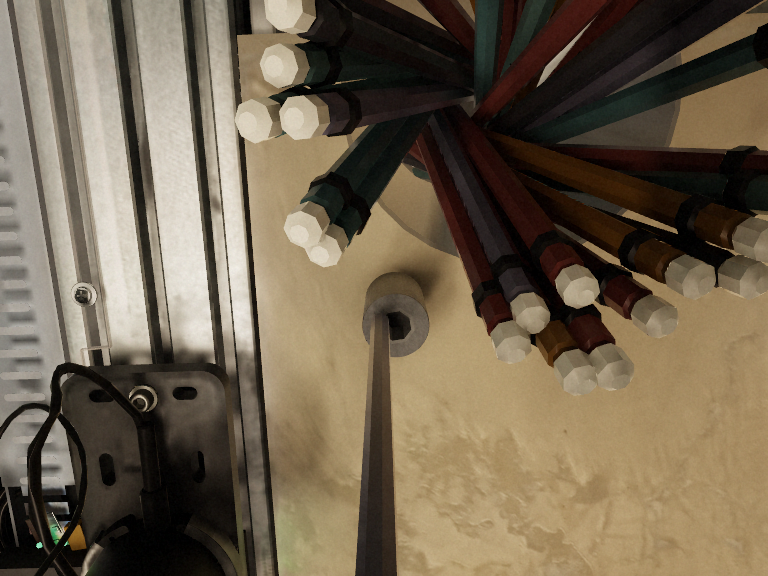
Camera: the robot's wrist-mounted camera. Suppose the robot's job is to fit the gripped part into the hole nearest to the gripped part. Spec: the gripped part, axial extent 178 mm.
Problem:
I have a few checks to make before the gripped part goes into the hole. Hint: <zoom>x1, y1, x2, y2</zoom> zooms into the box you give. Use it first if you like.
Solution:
<zoom>330, 250, 440, 360</zoom>
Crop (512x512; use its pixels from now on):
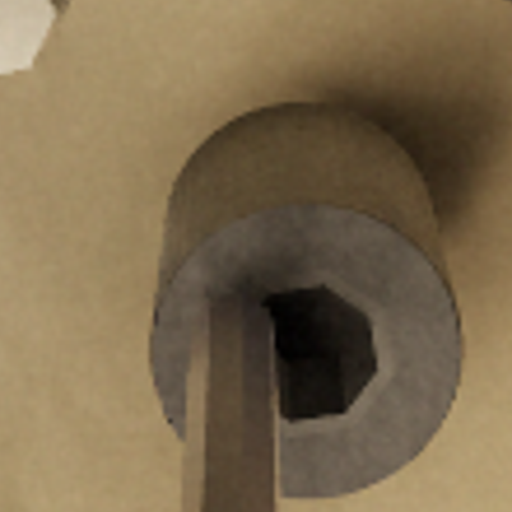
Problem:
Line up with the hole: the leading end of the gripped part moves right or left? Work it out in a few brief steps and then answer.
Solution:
Leading end at [233, 329], hole at [306, 354]
Gap along the axis ≈ 2.4 mm
Pushed straight in, it lands at [233, 321]
Its miss has a component of 72.5 px left
Scale that way ≈ 11.71 px/mm
Offset = 72.5 / 11.71 = 6.2 mm
Final answer: right
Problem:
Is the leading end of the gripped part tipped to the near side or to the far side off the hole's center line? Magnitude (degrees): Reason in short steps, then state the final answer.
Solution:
If it were straight, the gripped part would be seen about 17° from end-on
It's seen about 16° from end-on
Its tail end leans 17 - 16 = 1° to the near side, so its leading end points to the far side
Final answer: 1° to the far side
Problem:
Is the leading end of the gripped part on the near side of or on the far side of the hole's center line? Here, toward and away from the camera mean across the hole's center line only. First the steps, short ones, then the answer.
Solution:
Leading end at [233, 329], hole at [306, 354]
Gap along the axis ≈ 2.4 mm
Pushed straight in, it lands at [233, 321]
Its miss has a component of 34.1 px to the near side
Scale that way ≈ 11.22 px/mm
Offset = 34.1 / 11.22 = 3.0 mm
Final answer: near side
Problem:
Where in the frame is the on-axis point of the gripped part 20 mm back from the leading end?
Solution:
[232, 401]
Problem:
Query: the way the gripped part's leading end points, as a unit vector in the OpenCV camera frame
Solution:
[0.00, -0.23, 0.97]
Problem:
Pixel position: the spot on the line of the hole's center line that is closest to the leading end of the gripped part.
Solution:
[307, 362]
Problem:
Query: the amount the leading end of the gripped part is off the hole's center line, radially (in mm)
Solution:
6.9
